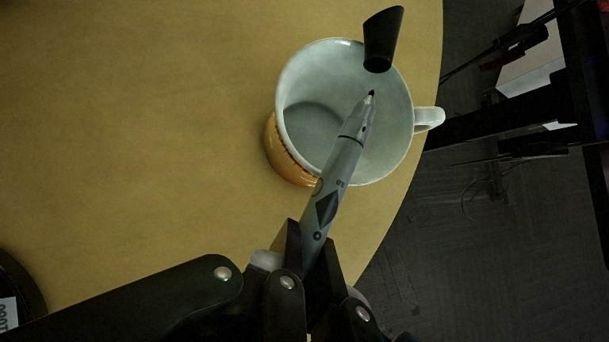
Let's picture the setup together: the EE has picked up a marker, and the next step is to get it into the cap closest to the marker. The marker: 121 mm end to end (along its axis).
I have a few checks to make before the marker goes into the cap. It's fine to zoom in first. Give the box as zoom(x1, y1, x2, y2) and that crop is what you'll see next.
zoom(300, 30, 420, 150)
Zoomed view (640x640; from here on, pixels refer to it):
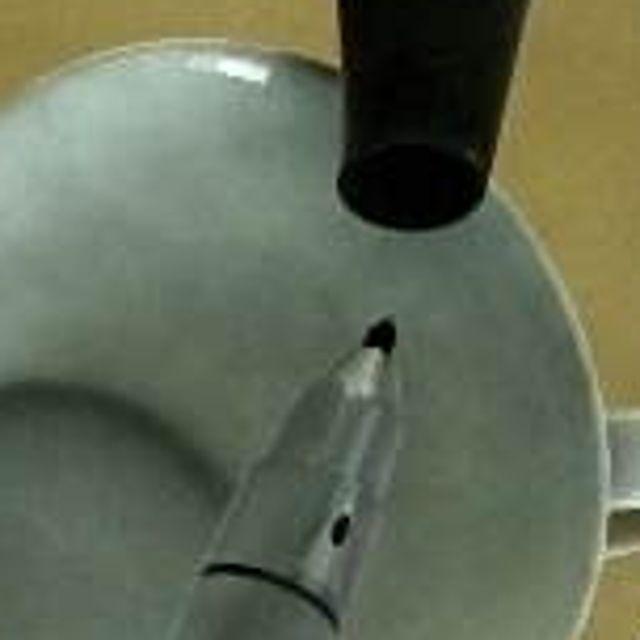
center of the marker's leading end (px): (392, 312)
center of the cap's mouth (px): (410, 187)
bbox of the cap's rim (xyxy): [346, 143, 476, 227]
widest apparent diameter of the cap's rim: 130 px
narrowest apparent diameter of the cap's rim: 83 px
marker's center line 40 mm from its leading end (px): (253, 635)
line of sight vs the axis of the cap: 53 deg
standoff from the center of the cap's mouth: 16.3 mm
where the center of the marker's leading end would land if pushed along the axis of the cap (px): (421, 177)
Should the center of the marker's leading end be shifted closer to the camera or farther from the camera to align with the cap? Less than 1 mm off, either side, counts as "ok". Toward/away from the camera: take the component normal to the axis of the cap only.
farther
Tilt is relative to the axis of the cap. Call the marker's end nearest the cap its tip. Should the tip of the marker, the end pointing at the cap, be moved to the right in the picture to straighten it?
No
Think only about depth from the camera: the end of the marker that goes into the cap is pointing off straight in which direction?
Away from the camera
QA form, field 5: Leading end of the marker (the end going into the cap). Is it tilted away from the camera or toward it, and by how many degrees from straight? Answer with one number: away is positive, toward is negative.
7°
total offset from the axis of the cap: 2.1 mm
